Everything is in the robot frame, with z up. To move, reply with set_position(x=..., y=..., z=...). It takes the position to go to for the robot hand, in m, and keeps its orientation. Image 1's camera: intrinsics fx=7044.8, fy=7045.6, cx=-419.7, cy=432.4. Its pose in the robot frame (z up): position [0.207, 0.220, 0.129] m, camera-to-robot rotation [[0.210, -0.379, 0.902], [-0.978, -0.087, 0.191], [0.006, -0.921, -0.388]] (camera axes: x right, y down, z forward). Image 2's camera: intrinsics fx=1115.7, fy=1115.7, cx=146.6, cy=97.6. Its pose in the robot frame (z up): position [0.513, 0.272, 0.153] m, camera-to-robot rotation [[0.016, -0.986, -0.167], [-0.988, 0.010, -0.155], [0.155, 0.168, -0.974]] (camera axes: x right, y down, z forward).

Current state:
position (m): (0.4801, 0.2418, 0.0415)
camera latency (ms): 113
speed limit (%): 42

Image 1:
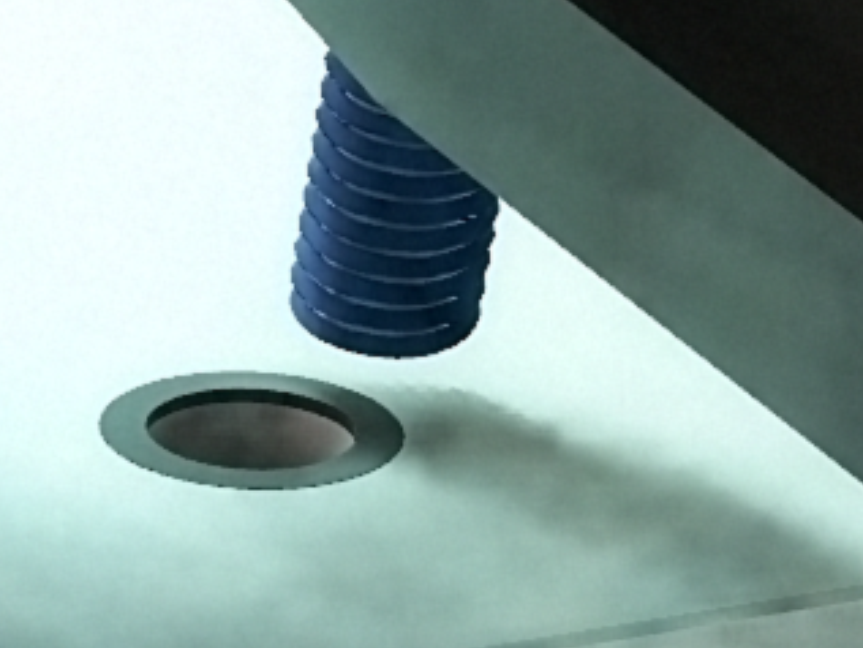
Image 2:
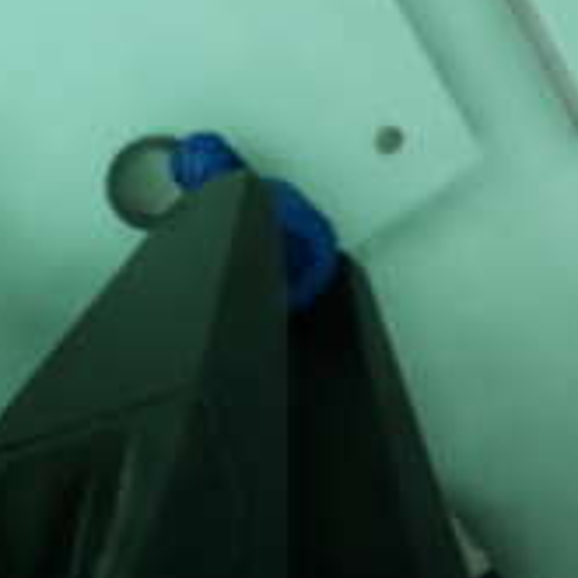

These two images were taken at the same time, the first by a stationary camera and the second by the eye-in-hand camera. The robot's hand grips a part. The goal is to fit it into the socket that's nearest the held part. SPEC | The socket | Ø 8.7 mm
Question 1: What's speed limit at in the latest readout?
42%
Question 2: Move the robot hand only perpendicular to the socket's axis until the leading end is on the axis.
set_position(x=0.4760, y=0.2466, z=0.0415)
